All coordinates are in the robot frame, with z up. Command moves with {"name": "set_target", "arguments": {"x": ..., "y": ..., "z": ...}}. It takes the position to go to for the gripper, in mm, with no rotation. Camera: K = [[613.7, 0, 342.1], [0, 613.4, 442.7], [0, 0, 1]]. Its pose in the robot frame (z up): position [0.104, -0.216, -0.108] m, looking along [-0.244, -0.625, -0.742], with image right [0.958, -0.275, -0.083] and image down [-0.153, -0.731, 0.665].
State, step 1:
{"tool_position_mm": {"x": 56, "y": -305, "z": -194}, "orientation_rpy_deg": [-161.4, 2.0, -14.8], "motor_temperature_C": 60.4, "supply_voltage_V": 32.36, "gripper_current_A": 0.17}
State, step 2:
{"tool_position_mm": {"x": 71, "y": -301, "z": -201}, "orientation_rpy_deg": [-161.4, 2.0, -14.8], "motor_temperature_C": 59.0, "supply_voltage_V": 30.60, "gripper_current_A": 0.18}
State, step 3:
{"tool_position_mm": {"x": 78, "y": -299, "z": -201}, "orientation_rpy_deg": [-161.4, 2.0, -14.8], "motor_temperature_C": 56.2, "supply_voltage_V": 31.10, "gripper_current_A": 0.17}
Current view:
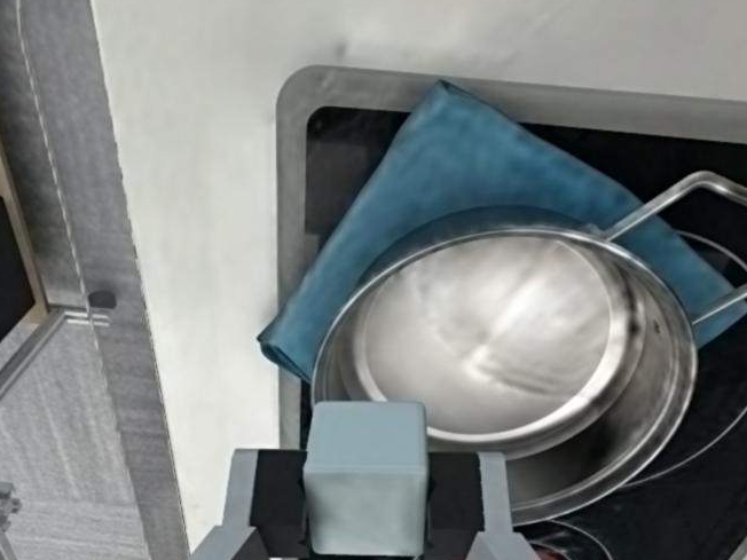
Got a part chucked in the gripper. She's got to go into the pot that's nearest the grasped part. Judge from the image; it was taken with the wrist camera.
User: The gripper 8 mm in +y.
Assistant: {"name": "set_target", "arguments": {"x": 78, "y": -291, "z": -201}}
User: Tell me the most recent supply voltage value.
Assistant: 31.10 V
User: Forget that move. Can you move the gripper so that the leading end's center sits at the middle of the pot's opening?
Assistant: {"name": "set_target", "arguments": {"x": 106, "y": -319, "z": -230}}
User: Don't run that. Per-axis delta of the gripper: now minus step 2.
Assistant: {"x": 7, "y": 2, "z": 0}
